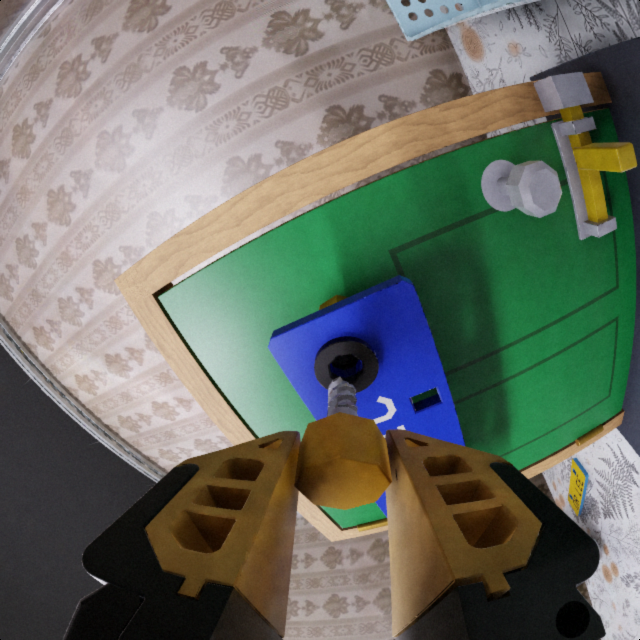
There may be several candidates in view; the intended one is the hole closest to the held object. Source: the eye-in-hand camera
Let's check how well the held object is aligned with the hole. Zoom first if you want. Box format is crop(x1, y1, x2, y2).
crop(240, 320, 410, 490)
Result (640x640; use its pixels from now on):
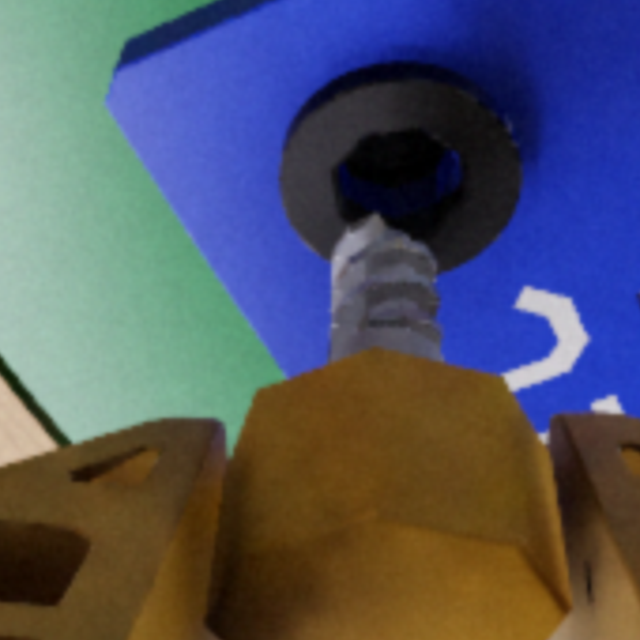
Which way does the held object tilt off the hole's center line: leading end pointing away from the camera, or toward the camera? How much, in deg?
0°
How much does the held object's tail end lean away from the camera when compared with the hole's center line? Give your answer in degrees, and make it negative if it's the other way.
0
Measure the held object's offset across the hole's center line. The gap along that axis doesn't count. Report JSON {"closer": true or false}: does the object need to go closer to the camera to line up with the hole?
{"closer": true}
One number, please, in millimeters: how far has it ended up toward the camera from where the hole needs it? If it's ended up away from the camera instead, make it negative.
-5.8 mm
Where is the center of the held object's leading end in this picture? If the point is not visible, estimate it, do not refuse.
[384, 250]
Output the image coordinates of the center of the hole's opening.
[400, 186]
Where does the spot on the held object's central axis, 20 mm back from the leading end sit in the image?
[386, 390]
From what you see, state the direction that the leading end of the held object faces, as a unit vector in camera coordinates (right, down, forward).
[0.05, -0.42, 0.91]
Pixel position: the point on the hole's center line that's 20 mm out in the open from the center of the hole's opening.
[408, 318]
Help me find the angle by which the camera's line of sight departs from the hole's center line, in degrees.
34
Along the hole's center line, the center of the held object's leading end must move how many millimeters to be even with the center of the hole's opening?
2.6 mm
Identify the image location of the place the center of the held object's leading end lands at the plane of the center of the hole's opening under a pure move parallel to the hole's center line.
[383, 234]
